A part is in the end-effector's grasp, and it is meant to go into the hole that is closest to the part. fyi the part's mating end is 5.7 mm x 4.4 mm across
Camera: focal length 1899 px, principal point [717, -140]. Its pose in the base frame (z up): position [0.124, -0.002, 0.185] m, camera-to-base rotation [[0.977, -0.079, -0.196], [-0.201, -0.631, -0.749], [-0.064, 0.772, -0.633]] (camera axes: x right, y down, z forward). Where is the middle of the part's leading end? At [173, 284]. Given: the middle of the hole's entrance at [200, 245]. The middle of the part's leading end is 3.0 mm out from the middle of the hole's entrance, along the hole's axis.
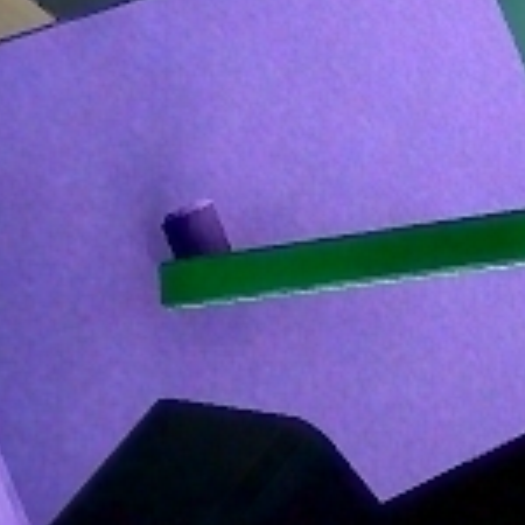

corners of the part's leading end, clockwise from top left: [158, 261], [187, 260], [188, 307], [159, 309]
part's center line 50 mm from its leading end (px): [476, 242]
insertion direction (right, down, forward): [-0.79, 0.35, 0.51]
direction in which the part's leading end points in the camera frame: [-0.81, 0.21, 0.54]
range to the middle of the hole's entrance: 25.5 cm
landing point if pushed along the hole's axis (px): [158, 290]
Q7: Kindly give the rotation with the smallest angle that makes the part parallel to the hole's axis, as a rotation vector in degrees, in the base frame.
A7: [-3, 7, 4]
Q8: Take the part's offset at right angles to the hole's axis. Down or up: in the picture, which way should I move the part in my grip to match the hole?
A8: up
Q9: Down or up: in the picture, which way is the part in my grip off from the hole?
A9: down
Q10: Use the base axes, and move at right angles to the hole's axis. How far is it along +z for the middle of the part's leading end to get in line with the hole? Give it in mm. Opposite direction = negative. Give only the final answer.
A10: -8.2
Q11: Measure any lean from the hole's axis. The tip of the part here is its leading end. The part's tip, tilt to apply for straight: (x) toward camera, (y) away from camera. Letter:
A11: x
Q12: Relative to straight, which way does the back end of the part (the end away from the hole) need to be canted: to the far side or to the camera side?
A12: Far side
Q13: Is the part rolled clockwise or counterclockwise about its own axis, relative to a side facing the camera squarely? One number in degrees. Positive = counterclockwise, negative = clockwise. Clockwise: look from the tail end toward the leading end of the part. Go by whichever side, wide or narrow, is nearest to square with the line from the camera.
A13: -4
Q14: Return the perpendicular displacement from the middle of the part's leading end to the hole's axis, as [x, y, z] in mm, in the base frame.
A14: [1.9, -3.8, -8.2]
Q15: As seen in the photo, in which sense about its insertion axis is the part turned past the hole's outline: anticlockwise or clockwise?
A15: clockwise
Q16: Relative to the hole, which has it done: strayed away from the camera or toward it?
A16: toward
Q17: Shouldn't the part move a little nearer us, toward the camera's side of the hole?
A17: No
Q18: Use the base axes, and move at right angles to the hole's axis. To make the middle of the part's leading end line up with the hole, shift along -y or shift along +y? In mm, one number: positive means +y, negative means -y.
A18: -3.8
